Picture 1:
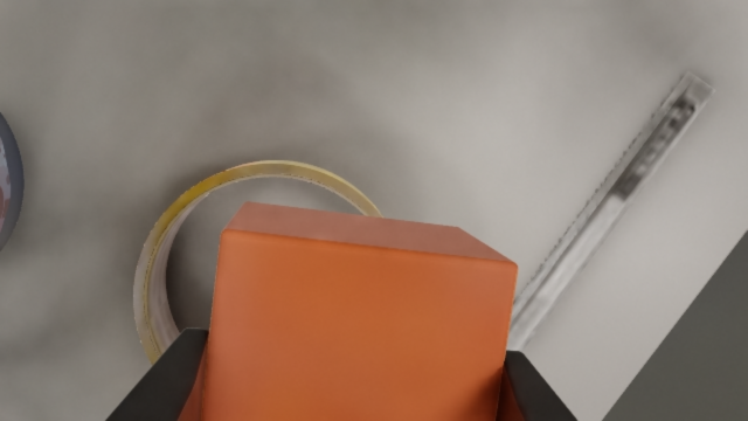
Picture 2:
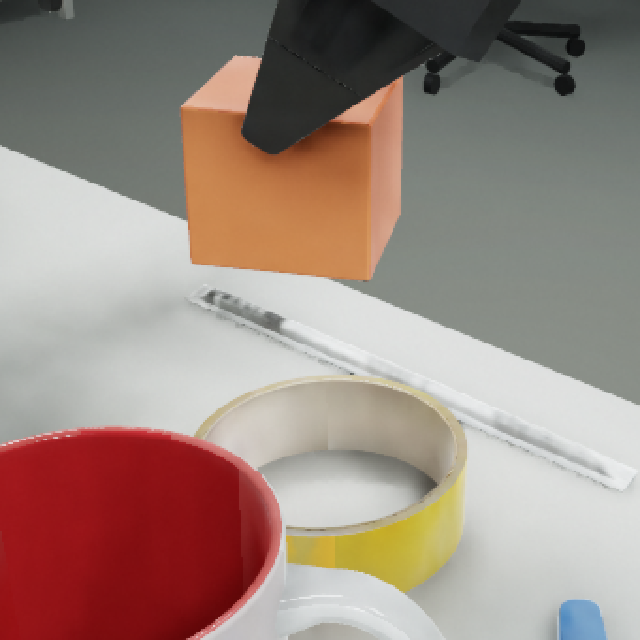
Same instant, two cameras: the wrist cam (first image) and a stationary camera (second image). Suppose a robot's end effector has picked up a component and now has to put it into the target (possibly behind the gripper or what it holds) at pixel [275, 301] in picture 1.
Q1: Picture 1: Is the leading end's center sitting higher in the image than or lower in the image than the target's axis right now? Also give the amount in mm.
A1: 9.6 mm higher

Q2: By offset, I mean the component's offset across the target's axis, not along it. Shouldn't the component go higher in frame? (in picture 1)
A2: No

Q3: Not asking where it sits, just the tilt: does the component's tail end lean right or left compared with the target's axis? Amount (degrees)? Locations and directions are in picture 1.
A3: 1° right

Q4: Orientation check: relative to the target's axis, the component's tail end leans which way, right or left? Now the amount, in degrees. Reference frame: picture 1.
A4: 1° right
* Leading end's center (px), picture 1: [339, 325]
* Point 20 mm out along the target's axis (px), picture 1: [272, 317]
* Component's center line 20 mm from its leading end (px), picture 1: [344, 350]
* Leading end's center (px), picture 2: [301, 238]
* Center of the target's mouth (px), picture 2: [329, 448]
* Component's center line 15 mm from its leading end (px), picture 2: [300, 193]
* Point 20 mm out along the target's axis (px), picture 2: [328, 396]
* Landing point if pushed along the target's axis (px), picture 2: [305, 416]
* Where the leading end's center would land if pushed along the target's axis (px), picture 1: [332, 270]
